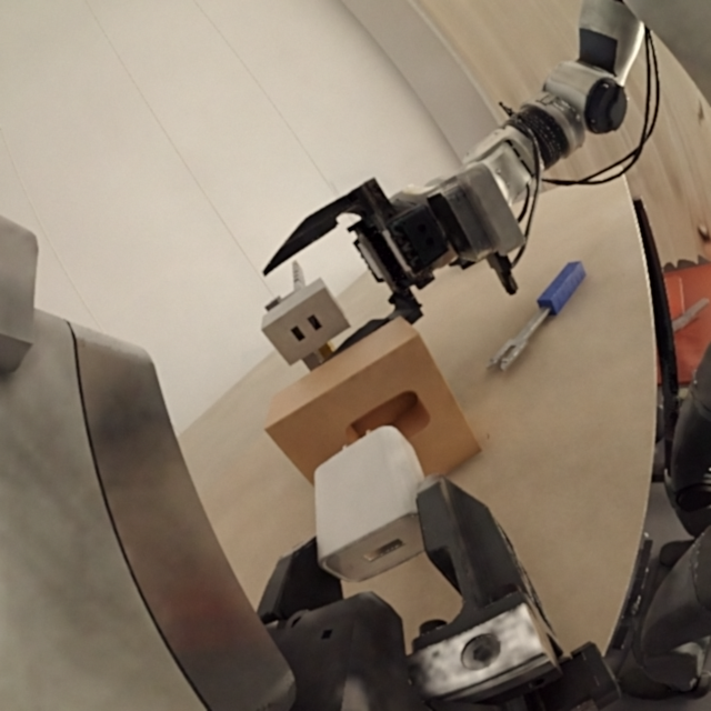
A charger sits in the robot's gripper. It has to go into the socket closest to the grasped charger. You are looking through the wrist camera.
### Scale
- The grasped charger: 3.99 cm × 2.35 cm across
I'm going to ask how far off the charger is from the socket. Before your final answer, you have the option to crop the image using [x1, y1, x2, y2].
[220, 300, 510, 590]
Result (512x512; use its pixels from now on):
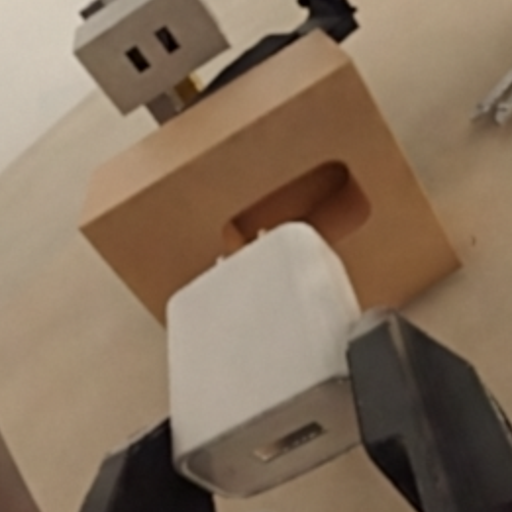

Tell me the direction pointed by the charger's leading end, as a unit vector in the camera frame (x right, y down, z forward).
[-0.11, -0.39, 0.91]

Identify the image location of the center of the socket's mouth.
(297, 222)

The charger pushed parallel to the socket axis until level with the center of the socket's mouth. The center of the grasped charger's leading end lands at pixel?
(237, 207)

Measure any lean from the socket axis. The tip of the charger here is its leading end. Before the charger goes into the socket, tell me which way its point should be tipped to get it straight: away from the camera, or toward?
Away

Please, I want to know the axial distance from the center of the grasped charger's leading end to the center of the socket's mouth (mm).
23

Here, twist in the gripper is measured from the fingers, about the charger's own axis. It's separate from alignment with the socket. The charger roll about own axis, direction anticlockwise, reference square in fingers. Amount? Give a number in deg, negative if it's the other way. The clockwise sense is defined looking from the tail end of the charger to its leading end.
+4.0

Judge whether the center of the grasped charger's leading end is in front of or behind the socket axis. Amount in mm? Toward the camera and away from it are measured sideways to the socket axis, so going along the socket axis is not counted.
11 mm in front

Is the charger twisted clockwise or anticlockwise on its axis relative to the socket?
Anticlockwise

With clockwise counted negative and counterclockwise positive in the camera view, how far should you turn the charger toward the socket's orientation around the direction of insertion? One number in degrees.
-5.4°

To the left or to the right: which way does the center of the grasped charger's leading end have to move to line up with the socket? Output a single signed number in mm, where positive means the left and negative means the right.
-15

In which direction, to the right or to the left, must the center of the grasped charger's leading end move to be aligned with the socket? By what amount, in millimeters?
15 mm right

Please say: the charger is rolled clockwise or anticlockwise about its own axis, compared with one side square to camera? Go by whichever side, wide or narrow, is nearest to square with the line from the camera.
Anticlockwise

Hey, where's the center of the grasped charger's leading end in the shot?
(246, 248)
